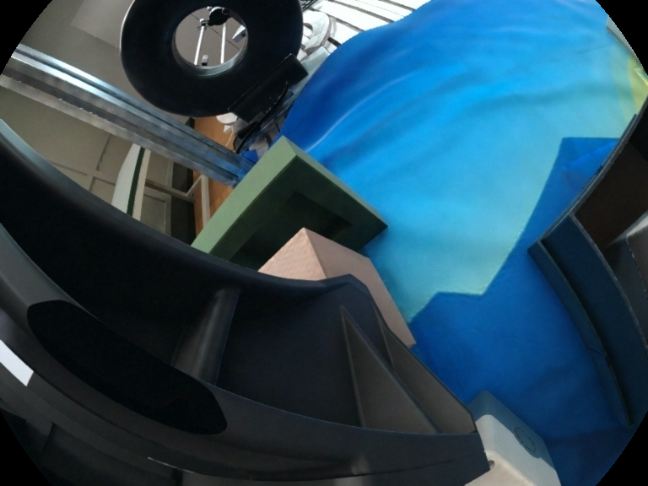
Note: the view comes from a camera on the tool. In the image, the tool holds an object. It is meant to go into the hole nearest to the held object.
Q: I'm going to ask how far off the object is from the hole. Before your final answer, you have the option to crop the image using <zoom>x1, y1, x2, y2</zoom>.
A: <zoom>160, 60, 430, 330</zoom>
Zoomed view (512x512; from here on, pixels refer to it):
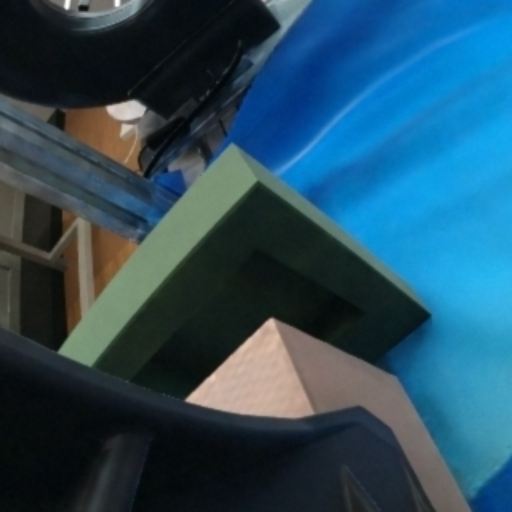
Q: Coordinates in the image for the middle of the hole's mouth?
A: (254, 345)
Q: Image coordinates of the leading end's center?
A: (273, 411)
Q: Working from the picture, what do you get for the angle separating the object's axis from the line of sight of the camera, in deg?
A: 61°
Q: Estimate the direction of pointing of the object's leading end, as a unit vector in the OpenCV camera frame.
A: [-0.36, -0.74, 0.57]
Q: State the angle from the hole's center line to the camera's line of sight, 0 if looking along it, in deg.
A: 58°
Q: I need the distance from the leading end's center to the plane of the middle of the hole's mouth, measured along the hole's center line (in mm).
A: 23.1 mm
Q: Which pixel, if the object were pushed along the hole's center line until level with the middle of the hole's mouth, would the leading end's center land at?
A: (245, 351)
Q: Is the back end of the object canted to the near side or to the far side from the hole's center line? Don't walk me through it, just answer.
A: near side
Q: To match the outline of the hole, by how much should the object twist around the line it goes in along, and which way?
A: Clockwise, 2°.
